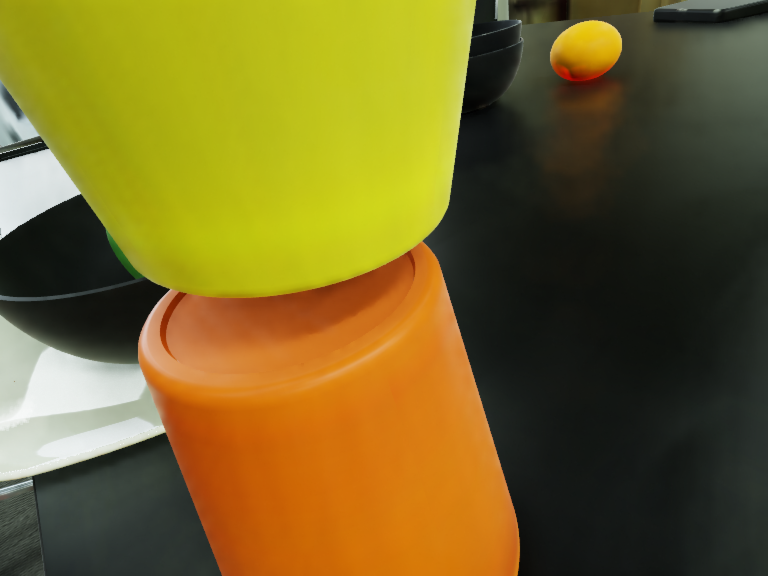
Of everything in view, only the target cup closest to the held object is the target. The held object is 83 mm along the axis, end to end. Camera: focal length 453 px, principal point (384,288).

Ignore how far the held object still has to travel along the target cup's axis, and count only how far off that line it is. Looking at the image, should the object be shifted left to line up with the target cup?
Yes
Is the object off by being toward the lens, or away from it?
Away from the lens, 4.4 mm.
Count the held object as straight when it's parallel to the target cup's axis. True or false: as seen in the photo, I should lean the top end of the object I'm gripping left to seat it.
True
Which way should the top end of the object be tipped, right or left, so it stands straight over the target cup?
It should be tipped left.
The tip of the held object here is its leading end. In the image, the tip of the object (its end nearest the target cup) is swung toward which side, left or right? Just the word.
left
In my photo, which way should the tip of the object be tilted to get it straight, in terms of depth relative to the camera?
Toward the camera
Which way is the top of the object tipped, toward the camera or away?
toward
